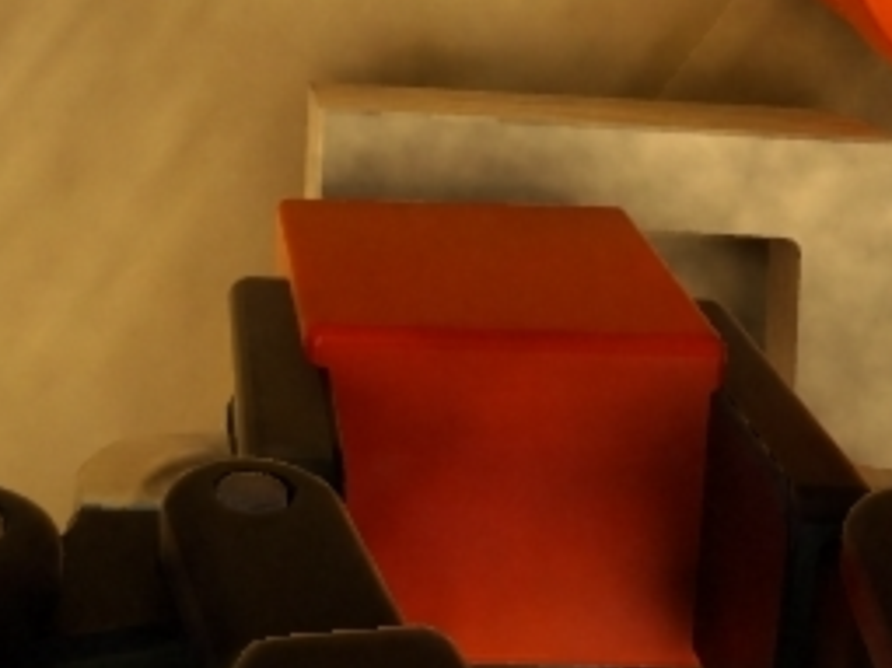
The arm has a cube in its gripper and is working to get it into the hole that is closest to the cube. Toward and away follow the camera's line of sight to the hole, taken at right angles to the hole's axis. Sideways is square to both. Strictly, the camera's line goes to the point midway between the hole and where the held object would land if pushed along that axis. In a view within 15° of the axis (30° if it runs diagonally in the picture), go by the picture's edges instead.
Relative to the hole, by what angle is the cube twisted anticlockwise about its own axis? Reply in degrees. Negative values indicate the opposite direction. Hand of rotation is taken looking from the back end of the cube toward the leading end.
+1
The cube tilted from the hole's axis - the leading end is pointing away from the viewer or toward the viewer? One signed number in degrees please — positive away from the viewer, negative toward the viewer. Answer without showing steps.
-9
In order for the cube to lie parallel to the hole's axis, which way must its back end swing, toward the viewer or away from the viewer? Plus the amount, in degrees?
9° toward
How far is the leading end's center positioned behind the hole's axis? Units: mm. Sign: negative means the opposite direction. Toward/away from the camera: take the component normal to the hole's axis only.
-13
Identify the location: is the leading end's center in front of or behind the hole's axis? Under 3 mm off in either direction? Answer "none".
In front
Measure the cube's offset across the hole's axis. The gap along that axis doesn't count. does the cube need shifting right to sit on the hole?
yes
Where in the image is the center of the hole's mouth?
x=592, y=401
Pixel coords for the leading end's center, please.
x=444, y=340
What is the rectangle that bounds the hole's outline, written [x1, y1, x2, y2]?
[385, 215, 801, 591]
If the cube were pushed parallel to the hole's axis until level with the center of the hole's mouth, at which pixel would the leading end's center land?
x=439, y=329
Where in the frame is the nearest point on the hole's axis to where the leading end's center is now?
x=601, y=414
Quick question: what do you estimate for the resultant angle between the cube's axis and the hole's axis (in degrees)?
9
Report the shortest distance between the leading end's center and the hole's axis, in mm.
16
